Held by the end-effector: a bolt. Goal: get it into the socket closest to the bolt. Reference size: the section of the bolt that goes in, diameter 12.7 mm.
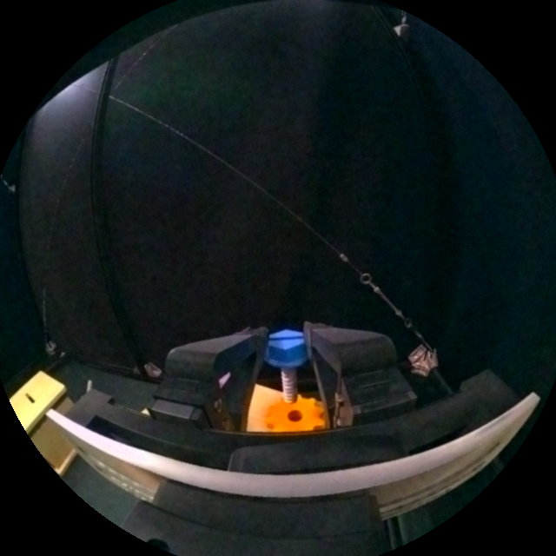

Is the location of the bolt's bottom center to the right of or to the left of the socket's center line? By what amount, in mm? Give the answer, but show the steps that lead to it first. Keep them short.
Bottom at (291, 399), socket at (295, 415)
Gap along the axis ≈ 25.1 mm
Pushed straight in, it lands at (293, 415)
Its miss has a component of 2.1 px left
Scale that way ≈ 1.13 px/mm
Offset = 2.1 / 1.13 = 1.9 mm
Answer: Left, 1.9 mm

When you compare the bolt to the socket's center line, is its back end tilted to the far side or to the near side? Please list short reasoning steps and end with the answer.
If it were straight, the bolt would be seen about 39° from end-on
It's seen about 44° from end-on
Its back end leans 44 - 39 = 5° to the far side, so its bottom points to the near side
Answer: Far side
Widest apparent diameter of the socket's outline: 15 px
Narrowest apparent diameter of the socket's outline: 12 px
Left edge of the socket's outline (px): (287, 416)
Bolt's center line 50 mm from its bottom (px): (287, 349)
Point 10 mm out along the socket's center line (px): (294, 409)
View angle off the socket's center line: 35°
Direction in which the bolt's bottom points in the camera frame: [0.08, 0.98, 0.20]
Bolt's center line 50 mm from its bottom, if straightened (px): (285, 353)
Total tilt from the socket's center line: 5°
